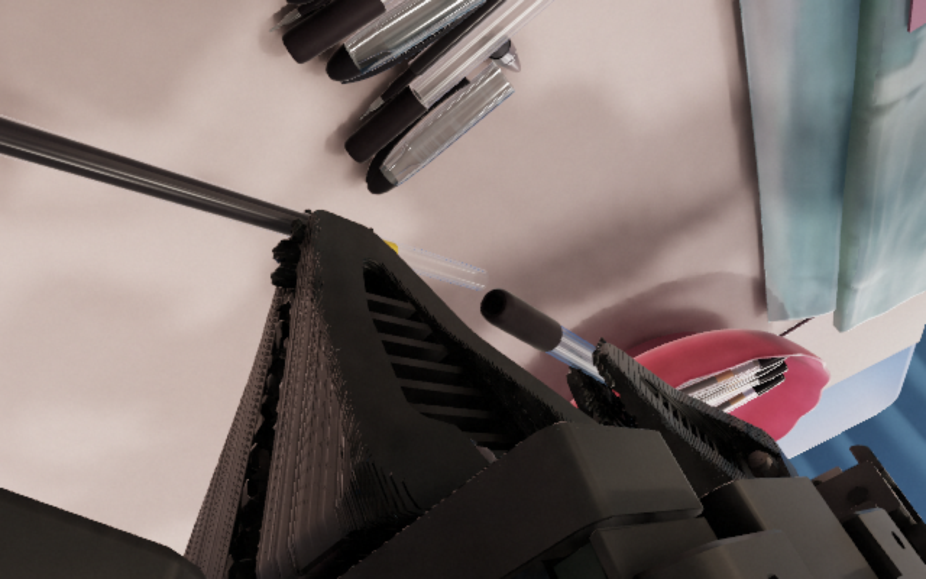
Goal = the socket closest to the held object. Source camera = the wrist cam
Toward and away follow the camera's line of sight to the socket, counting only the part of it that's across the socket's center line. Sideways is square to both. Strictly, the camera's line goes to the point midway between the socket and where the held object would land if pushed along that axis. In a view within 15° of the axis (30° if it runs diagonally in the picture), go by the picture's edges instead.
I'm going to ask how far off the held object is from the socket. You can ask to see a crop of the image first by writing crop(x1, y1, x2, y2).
crop(390, 190, 540, 340)
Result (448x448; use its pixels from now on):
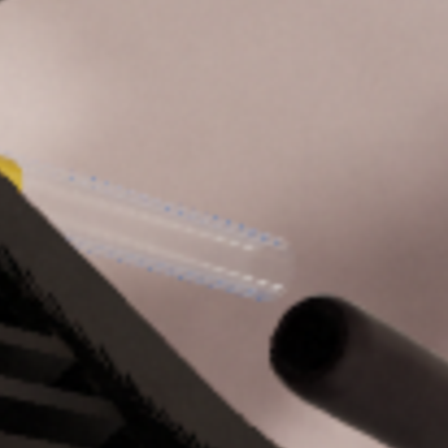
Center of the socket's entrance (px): (309, 340)
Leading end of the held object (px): (270, 269)
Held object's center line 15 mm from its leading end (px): (149, 233)
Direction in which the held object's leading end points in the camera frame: [0.66, 0.18, 0.73]
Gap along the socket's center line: 2.5 mm
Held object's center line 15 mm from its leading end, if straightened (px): (160, 200)
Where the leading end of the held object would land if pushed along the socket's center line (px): (287, 279)

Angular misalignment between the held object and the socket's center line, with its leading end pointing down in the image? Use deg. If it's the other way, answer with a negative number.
-10.3

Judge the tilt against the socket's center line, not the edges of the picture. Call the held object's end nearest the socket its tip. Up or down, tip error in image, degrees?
Up 10.3°

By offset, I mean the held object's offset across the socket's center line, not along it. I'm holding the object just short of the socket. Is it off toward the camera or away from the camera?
It's off away from the camera.
